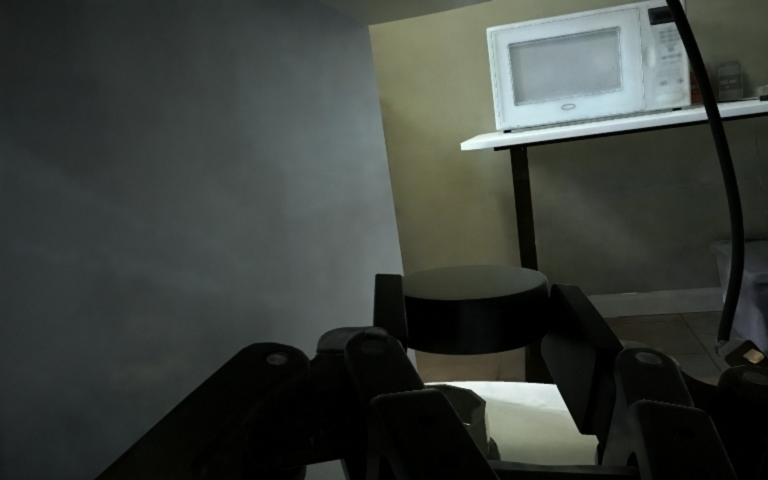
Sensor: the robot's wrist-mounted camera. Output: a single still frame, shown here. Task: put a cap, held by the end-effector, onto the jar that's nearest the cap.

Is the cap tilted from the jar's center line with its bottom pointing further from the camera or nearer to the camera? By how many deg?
nearer, 1°
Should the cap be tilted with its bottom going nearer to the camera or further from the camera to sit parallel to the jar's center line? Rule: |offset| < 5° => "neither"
neither
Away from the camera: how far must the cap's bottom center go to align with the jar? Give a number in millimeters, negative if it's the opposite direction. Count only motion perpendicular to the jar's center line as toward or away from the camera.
0.8
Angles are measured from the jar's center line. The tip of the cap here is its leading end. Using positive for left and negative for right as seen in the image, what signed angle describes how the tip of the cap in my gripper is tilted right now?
3°
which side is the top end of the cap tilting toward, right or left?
right
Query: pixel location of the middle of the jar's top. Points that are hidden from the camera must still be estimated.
(420, 411)
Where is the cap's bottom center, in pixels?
(469, 329)
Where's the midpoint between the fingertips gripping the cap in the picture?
(470, 310)
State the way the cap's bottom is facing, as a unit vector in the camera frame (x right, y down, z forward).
[0.08, 0.98, 0.15]
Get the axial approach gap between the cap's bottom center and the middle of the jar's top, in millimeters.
23.3 mm
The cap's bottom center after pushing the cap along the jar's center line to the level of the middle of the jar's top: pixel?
(478, 406)
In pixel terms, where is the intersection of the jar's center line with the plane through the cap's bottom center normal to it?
(410, 335)
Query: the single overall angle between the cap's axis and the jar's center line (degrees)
3°
